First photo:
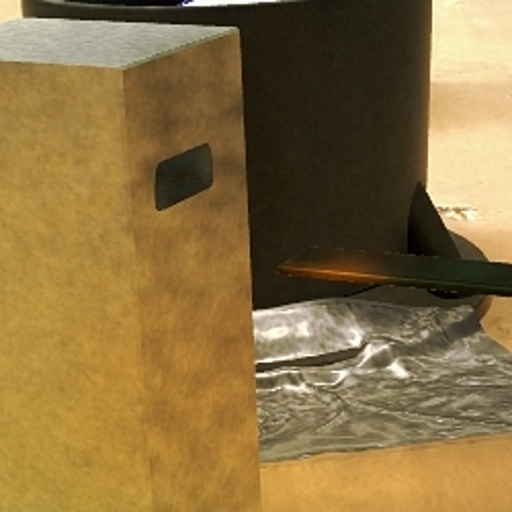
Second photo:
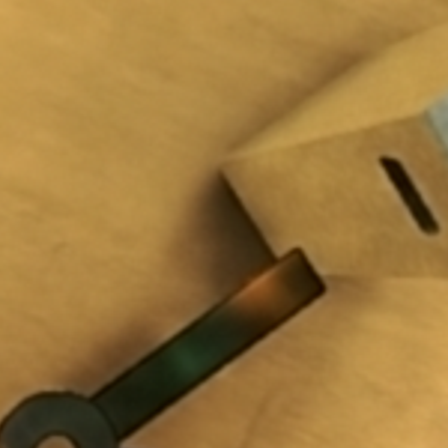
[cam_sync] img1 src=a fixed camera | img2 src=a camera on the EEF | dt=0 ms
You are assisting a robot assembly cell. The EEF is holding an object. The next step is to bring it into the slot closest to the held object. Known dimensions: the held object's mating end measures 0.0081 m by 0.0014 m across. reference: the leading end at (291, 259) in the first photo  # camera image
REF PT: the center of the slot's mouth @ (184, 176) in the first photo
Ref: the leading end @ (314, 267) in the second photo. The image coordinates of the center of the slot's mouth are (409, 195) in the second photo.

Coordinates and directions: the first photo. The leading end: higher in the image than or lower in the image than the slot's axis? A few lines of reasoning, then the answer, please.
Leading end at (291, 259), slot at (184, 176)
Gap along the axis ≈ 12.2 mm
Pushed straight in, it lands at (201, 247)
Its miss has a component of 68.5 px down in the image
Scale that way ≈ 8.55 px/mm
Offset = 68.5 / 8.55 = 8.0 mm
Answer: Lower

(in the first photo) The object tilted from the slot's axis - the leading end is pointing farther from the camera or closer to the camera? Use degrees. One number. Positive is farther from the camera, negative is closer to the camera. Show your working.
If it were straight, the object would be seen about 61° from end-on
It's seen about 62° from end-on
Its back end leans 62 - 61 = 1° farther from the camera, so its leading end points closer to the camera
Answer: -1

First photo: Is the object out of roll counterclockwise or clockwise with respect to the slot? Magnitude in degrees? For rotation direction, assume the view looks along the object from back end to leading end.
Counterclockwise, 2°

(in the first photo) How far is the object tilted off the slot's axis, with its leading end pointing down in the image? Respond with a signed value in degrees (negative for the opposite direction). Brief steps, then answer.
Leading end at (291, 259)
20 mm back along its center line: (455, 272)
If it were straight, that would be at (453, 281)
The difference has a component of 9.6 px up in the image
At about 9.29 px/mm, that's 9.6 / 9.29 = 1.0 mm
Its back end leans asin(1.0 / 20) = 3° that way, so its leading end points down in the image
Answer: 3

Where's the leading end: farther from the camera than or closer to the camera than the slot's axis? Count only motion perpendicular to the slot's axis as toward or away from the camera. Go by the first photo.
Farther
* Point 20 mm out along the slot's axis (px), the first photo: (338, 192)
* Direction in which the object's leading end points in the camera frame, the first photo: [-0.82, -0.08, 0.56]
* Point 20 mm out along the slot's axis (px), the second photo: (281, 285)
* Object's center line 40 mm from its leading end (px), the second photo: (85, 437)
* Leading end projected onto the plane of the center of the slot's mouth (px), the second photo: (388, 215)
